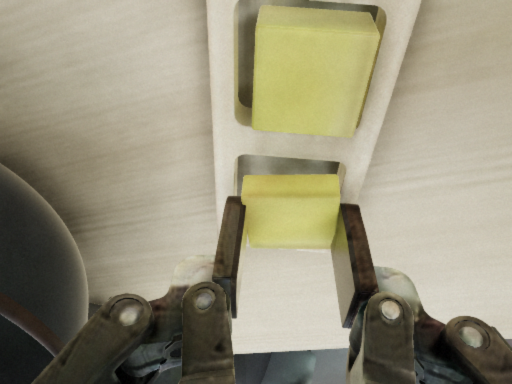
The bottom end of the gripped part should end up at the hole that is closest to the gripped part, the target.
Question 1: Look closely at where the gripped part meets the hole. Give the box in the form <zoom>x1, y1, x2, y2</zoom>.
<zoom>150, 100, 390, 340</zoom>
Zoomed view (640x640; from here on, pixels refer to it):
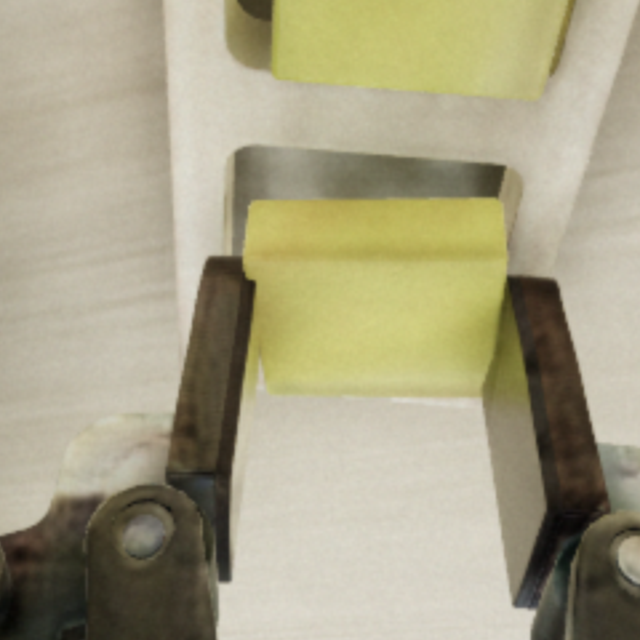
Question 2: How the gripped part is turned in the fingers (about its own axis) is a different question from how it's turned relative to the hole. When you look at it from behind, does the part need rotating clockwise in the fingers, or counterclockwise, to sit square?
clockwise
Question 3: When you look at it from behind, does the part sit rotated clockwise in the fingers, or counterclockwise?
counterclockwise
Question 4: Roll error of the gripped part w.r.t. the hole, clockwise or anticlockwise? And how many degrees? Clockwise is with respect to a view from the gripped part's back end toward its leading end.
anticlockwise, 6.8 degrees
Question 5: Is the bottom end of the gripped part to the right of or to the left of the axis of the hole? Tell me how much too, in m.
right, 0.0020 m
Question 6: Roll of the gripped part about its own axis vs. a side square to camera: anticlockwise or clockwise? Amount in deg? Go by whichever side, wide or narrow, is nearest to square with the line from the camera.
anticlockwise, 1.1 degrees
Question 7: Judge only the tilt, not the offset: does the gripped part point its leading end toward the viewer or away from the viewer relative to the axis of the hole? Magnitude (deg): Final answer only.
toward, 6.7 degrees
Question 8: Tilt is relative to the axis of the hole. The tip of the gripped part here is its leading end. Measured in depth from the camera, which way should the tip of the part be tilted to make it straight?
Away from the camera
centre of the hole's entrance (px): (361, 263)
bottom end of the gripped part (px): (375, 273)
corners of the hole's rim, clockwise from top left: (223, 142), (529, 167), (476, 363), (223, 342)
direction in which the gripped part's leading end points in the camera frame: [0.07, -0.76, 0.64]
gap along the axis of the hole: 0.0024 m
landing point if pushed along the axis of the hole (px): (375, 261)
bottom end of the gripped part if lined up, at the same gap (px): (361, 275)
